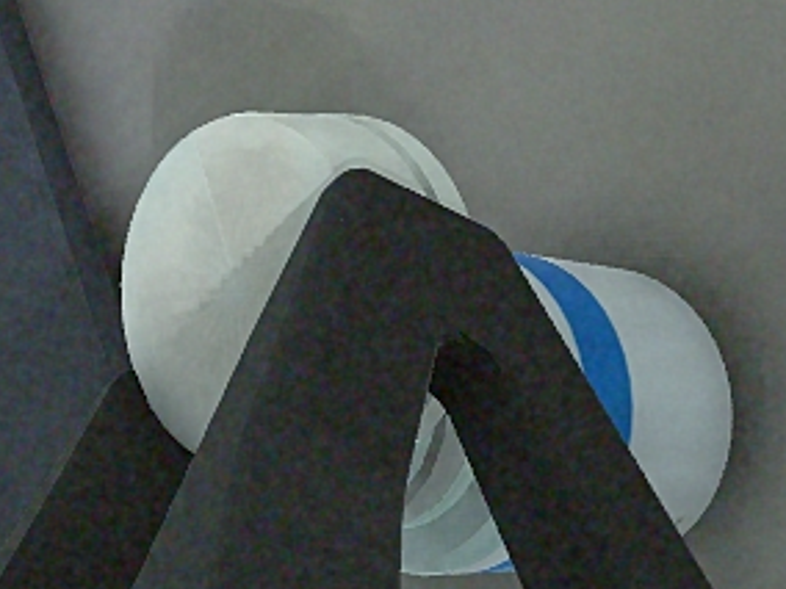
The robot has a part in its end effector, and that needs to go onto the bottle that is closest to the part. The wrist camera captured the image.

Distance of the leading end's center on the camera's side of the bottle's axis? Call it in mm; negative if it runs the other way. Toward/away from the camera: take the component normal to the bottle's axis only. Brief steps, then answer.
Leading end at (345,288), bottle at (350,402)
Gap along the axis ≈ 9.2 mm
Pushed straight on, it lands at (419,297)
Its miss has a component of 59.8 px nearer to the camera
Scale that way ≈ 9.05 px/mm
Offset = 59.8 / 9.05 = 6.6 mm
=> 6.6
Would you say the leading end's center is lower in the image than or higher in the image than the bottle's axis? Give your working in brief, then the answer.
Leading end at (345,288), bottle at (350,402)
Gap along the axis ≈ 9.2 mm
Pushed straight on, it lands at (419,297)
Its miss has a component of 110.5 px toward the top of the picture
Scale that way ≈ 12.1 px/mm
Offset = 110.5 / 12.1 = 9.1 mm
=> higher
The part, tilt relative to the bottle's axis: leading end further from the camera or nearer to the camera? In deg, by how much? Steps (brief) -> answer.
If it were straight, the part would be seen about 42° from end-on
It's seen about 42° from end-on
Its rear end leans 42 - 42 = 0°
=> 0°
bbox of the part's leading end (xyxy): [224, 115, 480, 464]
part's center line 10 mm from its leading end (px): (255,291)
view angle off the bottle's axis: 42°
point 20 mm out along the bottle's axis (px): (175,392)
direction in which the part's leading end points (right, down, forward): [0.65, 0.06, 0.76]
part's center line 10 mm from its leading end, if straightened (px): (256,277)
